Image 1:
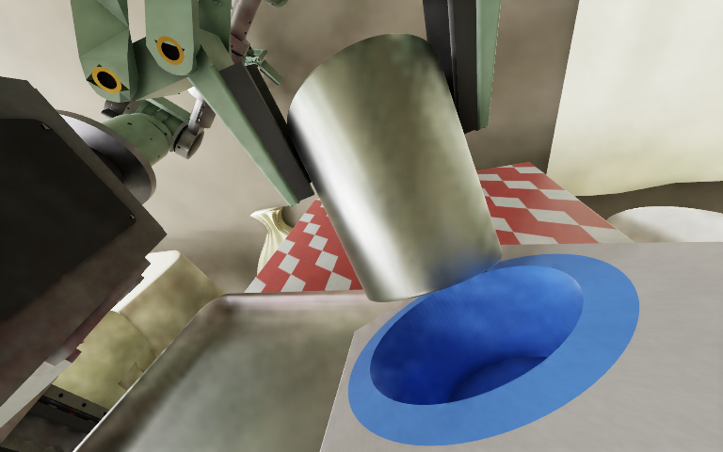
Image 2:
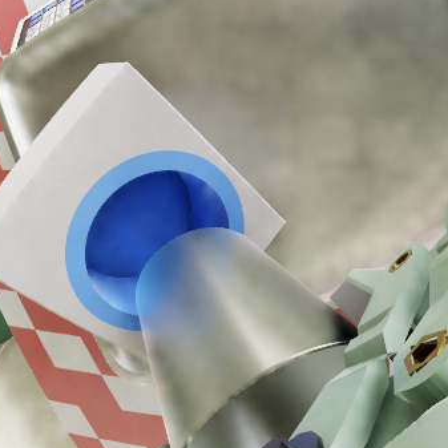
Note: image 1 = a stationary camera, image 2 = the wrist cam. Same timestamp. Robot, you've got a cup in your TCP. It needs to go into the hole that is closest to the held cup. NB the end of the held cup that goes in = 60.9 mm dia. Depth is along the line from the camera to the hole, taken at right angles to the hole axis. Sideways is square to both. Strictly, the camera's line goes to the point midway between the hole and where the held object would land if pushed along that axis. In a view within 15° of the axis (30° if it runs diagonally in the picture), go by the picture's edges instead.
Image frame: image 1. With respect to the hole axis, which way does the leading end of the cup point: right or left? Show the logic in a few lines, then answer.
Leading end at x=429, y=273
50 mm back along its center line: x=384, y=163
If it were straight, that would be at x=366, y=172
The difference has a component of 20.3 px right
At about 2.35 px/mm, that's 20.3 / 2.35 = 8.6 mm
Its tail end leans asin(8.6 / 50) = 10° that way, so its leading end points left
=> left
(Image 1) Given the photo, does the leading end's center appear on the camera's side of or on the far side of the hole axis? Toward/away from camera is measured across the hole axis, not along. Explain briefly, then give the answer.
Image 1: leading end at x=429, y=273, hole at x=455, y=317
Image 2: leading end at x=201, y=286, hole at x=161, y=247
Let g be the gap along the axis, d the offset away from image 1's camera, and s the offset to the right in image 1
s ≈ 0.3 mm
In image 1 it looks 17.9 mm out along the axis: 0.92 g + 0.39 d = 17.9
In image 2 it looks 22.2 mm out along the axis: 0.54 g + 0.84 d - 0.01 s = 22.2
Solving: g = 11.3 mm, d = 19.1 mm
=> far side
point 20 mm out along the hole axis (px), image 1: x=420, y=261
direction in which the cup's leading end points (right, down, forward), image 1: [0.36, 0.93, -0.10]
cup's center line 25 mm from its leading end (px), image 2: x=225, y=325
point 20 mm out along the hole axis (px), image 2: x=183, y=268
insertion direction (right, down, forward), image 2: [-0.49, -0.29, 0.82]
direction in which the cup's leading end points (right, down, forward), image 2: [-0.37, -0.41, 0.83]
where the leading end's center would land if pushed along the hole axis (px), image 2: x=188, y=274
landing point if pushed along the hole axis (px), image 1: x=444, y=298
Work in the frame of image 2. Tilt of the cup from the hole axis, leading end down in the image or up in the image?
up
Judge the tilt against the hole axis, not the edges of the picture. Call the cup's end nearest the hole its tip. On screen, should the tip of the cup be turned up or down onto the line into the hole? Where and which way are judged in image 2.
down
